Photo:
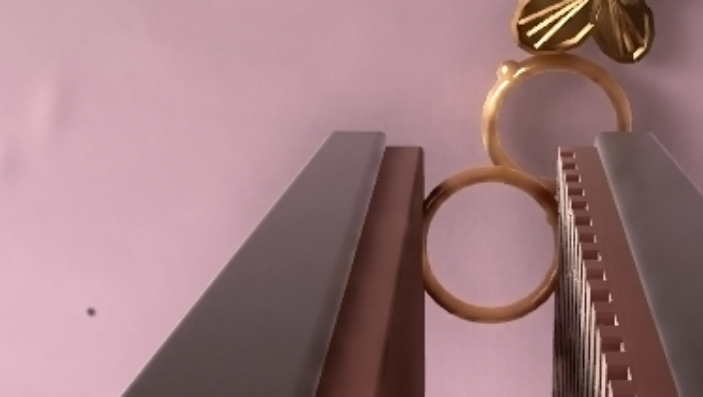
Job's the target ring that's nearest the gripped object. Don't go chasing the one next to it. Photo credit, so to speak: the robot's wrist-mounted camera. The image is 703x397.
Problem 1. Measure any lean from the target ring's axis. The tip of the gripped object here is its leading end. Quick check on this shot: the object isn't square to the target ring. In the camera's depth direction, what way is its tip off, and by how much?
Away from the camera, 16°
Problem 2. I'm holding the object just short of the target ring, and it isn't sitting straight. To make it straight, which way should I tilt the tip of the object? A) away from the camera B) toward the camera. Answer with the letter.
B
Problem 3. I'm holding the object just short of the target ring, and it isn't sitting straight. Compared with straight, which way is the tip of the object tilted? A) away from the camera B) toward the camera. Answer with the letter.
A
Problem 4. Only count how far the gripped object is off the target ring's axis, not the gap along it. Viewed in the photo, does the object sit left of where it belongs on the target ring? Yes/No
Yes
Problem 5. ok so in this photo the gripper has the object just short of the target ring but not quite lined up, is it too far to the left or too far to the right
too far to the left
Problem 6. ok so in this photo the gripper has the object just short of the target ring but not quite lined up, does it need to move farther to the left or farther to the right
farther to the right
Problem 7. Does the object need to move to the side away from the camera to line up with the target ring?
No
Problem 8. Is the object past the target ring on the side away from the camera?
Yes
